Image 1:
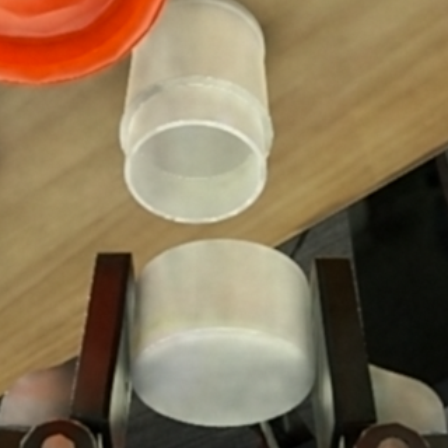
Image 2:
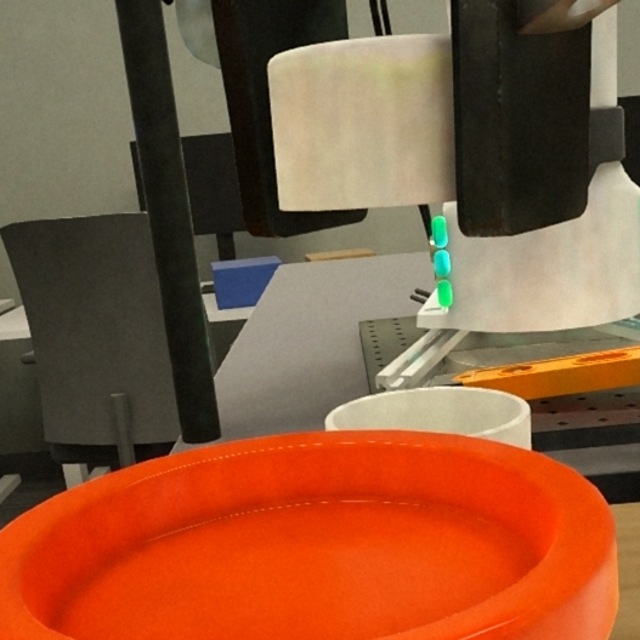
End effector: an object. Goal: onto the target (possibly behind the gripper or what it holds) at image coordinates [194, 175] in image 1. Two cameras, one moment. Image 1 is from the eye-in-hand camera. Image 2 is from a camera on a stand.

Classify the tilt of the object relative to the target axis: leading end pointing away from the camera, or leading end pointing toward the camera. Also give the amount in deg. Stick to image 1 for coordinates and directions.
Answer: toward, 1°
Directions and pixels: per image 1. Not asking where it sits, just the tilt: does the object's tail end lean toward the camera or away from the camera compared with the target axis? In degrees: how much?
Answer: away, 1°
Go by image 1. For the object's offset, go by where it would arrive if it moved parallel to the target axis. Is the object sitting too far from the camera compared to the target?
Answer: Yes
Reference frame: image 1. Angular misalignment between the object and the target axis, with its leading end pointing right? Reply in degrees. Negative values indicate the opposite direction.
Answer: 0
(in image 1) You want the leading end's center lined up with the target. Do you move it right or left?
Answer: left
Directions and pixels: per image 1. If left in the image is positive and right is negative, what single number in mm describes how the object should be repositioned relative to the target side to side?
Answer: +5.7 mm
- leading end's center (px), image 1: (221, 295)
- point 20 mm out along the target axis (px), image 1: (192, 247)
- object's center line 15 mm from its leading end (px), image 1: (222, 362)
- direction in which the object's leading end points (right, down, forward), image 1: [-0.03, -0.70, 0.71]
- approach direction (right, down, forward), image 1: [-0.02, -0.68, 0.73]
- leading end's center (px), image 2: (395, 202)
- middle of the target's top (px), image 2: (426, 410)
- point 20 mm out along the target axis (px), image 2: (418, 272)
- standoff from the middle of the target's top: 29.2 mm
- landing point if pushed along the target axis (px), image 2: (409, 401)
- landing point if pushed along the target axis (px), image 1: (221, 186)
